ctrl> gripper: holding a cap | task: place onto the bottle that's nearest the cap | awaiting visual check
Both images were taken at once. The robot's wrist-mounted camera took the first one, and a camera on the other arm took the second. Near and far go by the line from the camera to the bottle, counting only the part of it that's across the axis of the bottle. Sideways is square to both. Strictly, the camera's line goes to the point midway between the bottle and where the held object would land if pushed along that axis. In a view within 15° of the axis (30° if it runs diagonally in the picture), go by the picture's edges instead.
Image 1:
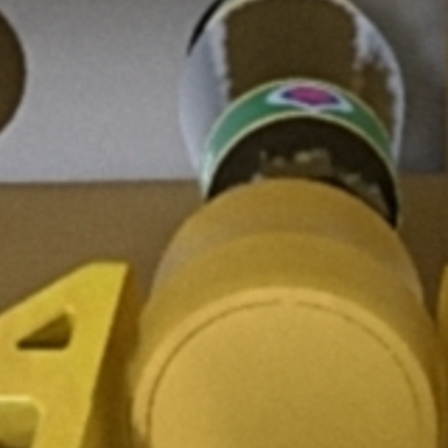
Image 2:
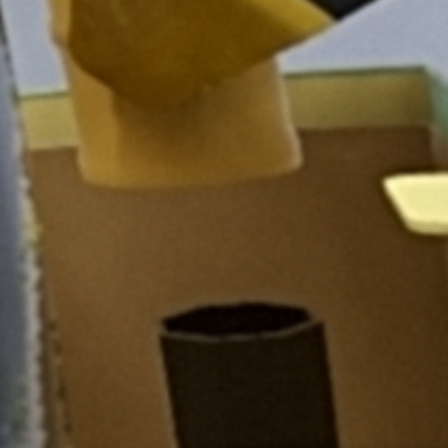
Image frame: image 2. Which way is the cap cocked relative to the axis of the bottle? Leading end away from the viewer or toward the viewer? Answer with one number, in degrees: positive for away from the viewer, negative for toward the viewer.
1

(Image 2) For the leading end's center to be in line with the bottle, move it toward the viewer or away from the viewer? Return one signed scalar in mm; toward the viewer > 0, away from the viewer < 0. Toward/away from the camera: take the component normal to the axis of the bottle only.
-3.3

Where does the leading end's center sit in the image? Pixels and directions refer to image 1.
[286, 306]

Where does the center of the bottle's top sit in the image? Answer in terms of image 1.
[307, 264]

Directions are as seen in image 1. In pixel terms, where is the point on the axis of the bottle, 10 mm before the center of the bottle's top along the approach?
[309, 286]

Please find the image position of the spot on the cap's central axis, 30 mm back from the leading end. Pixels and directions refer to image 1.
[283, 413]

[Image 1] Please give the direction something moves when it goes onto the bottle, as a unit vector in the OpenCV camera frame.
[0.01, -0.18, 0.98]

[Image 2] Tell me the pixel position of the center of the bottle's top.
[236, 319]

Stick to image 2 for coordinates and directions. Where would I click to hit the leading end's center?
[191, 167]

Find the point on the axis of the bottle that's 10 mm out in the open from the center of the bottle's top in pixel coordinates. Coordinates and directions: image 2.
[225, 257]

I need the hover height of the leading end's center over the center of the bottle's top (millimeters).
25.0 mm

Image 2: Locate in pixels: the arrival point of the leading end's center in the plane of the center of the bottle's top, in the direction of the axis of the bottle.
[220, 325]

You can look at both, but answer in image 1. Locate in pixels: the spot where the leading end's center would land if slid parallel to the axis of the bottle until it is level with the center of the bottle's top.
[284, 248]

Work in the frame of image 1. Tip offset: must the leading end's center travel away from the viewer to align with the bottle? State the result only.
yes

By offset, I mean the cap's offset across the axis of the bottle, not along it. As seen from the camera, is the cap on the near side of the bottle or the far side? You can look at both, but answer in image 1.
near
